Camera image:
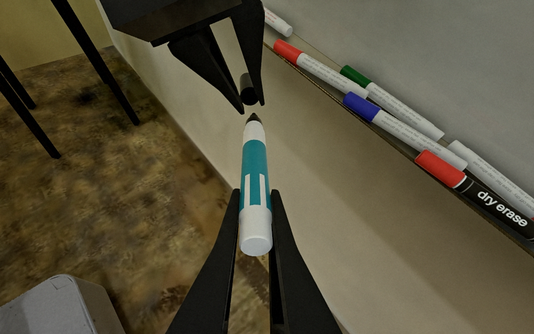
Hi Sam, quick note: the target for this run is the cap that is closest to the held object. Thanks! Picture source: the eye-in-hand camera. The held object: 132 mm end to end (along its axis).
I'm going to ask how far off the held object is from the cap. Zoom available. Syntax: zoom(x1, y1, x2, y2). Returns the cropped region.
zoom(210, 70, 310, 170)
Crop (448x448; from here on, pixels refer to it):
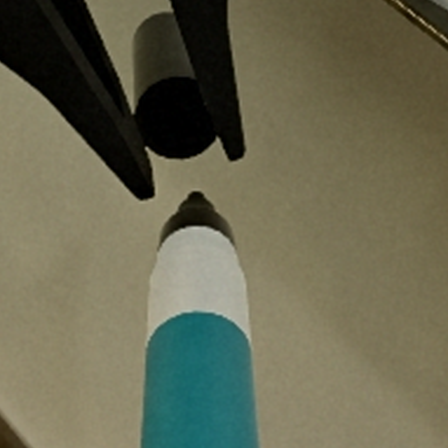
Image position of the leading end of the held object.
(196, 195)
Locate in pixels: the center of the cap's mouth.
(178, 119)
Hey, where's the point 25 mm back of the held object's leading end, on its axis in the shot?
(197, 257)
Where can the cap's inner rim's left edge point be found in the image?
(143, 124)
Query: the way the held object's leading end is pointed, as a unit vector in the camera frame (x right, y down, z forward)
[-0.05, -0.60, 0.80]
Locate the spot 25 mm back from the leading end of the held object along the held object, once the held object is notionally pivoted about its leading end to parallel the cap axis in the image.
(207, 265)
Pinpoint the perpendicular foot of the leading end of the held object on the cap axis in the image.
(186, 169)
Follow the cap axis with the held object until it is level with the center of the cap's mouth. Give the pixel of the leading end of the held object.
(187, 144)
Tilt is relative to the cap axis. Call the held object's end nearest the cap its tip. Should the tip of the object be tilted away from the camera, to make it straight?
No
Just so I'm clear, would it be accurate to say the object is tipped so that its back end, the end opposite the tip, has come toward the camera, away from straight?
Yes
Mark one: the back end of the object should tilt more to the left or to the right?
right
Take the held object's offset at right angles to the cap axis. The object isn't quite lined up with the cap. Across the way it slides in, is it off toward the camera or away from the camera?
away
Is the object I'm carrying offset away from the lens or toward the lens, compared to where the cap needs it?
It's offset away from the lens.
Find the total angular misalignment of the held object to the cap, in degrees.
5
